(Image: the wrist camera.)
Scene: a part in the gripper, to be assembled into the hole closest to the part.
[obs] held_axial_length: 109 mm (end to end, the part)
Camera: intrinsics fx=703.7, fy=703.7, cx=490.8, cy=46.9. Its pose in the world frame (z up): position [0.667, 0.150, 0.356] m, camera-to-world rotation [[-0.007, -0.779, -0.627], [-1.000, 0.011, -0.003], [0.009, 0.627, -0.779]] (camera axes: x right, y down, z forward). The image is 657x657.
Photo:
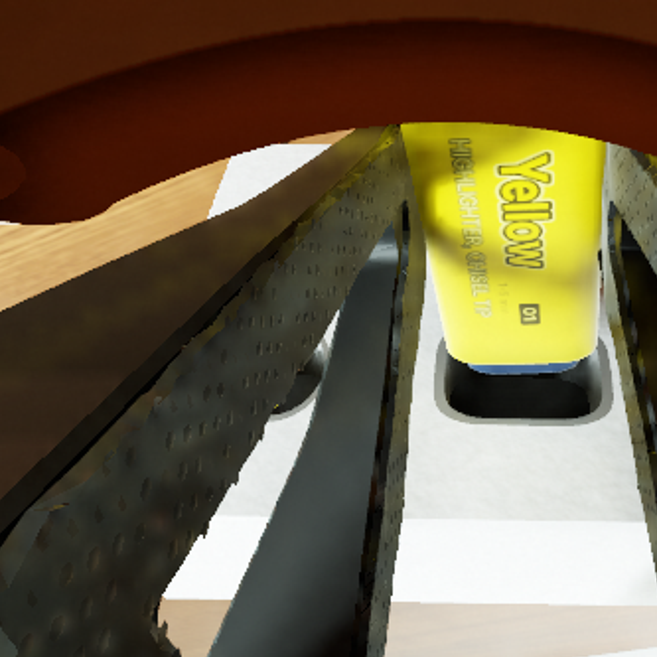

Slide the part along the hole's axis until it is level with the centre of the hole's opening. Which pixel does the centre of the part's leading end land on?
[522, 354]
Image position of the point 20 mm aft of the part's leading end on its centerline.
[517, 279]
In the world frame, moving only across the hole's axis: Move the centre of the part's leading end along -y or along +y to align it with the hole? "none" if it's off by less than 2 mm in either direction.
none
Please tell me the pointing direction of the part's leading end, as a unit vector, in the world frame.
[-1.00, -0.06, 0.01]
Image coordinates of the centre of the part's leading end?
[523, 349]
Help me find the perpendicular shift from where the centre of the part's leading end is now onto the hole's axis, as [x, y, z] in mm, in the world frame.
[0.0, 0.1, 3.1]
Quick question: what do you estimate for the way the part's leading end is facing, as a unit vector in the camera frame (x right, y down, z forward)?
[0.07, 0.78, 0.62]
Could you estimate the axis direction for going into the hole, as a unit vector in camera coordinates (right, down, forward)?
[-0.01, 0.78, 0.63]
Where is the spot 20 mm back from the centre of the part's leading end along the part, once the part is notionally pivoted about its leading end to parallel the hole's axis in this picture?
[527, 280]
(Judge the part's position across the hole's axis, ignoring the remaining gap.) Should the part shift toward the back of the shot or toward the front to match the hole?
Toward the front
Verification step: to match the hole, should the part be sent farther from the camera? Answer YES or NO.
NO
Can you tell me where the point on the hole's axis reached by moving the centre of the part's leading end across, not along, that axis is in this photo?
[523, 367]
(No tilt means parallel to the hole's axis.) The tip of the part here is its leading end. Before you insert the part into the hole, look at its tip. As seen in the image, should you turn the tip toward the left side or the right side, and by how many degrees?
The left side, 4 degrees
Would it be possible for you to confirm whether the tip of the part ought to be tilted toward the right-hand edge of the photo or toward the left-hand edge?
It ought to be tilted toward the left-hand edge.
